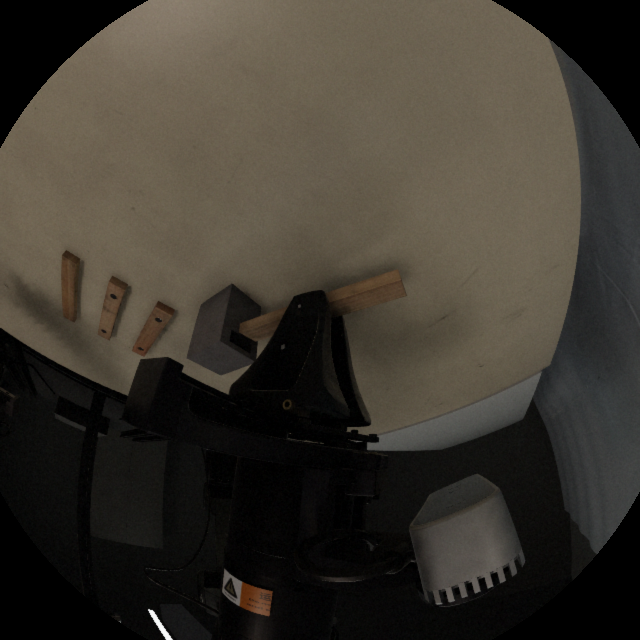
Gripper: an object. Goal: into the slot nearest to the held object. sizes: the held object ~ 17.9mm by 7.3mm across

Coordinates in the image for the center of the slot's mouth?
[241, 341]

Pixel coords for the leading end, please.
[247, 332]

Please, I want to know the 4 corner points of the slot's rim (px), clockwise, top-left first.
[231, 329], [251, 342], [250, 353], [229, 340]

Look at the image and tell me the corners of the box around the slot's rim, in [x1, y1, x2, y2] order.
[229, 329, 251, 353]

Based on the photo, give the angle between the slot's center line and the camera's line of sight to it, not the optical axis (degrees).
49.1°

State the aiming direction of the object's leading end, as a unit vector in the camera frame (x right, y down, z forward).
[-0.89, 0.27, 0.36]

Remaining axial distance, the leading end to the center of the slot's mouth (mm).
1.8 mm

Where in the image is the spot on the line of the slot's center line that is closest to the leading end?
[242, 341]

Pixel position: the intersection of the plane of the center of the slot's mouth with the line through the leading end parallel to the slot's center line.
[246, 333]

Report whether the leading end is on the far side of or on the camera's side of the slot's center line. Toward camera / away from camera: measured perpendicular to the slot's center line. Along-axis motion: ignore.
far side

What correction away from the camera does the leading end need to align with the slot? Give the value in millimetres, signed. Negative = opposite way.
-8.8

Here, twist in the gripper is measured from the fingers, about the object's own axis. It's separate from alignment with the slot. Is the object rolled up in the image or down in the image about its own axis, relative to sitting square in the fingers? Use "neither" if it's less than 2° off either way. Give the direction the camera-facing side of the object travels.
down

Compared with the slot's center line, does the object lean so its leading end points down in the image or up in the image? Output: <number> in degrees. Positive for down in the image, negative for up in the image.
-5.6

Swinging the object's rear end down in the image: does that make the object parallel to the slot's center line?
no

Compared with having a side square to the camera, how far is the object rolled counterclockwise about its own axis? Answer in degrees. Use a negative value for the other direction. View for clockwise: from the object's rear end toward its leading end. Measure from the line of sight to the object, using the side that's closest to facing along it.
-34.2

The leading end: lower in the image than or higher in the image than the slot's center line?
higher

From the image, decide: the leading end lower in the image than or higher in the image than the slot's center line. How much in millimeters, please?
higher, 3.7 mm

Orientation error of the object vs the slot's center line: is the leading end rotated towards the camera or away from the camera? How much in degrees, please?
towards, 0.7°

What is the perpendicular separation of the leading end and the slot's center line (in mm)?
9.5 mm
